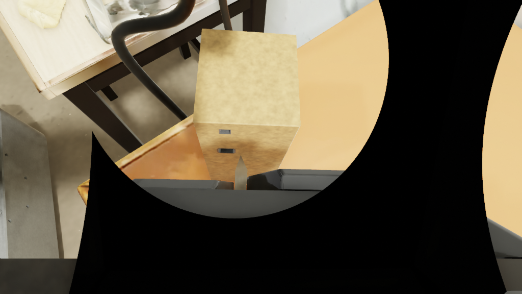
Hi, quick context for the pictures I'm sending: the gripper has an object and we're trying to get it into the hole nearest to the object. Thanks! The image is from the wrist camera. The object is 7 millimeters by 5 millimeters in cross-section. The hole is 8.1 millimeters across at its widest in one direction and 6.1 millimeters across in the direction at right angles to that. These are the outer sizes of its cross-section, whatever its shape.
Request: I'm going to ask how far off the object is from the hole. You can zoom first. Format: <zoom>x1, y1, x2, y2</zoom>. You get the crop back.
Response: <zoom>200, 110, 300, 210</zoom>
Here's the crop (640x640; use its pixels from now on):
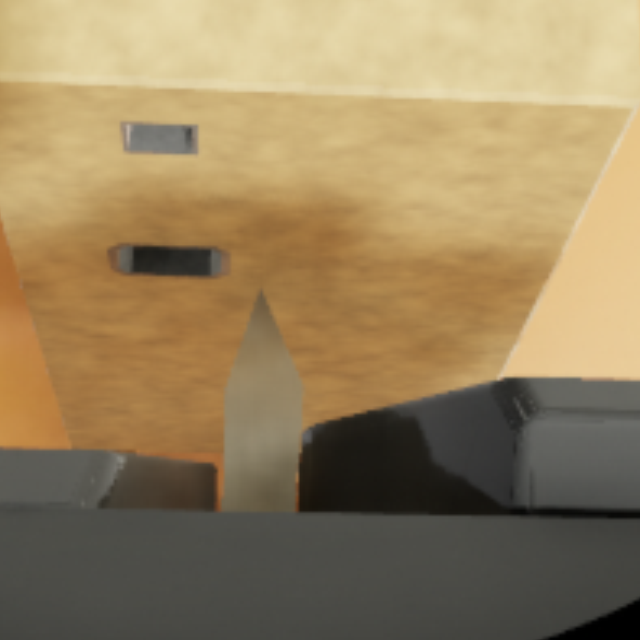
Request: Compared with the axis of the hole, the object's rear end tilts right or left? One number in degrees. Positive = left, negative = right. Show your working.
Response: Leading end at [262, 288]
10 mm back along its center line: [259, 413]
If it were straight, that would be at [258, 413]
The difference has a component of 1.0 px right
At about 13.09 px/mm, that's 1.0 / 13.09 = 0.1 mm
Its rear end leans asin(0.1 / 10) = 1° that way, so its leading end points left
=> -1
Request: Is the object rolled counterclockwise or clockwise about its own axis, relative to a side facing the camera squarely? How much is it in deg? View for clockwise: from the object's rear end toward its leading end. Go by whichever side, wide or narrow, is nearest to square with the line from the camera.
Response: counterclockwise, 2°
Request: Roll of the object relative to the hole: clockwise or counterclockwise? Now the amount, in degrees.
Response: counterclockwise, 3°
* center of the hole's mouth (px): [169, 261]
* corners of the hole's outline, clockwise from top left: [115, 245], [221, 249], [221, 276], [119, 272]
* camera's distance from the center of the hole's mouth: 14.4 cm
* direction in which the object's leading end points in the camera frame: [0.00, -0.94, 0.35]
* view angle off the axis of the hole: 70°
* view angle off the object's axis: 71°
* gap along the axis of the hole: 2.0 mm
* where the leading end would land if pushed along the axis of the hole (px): [262, 264]
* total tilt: 0°
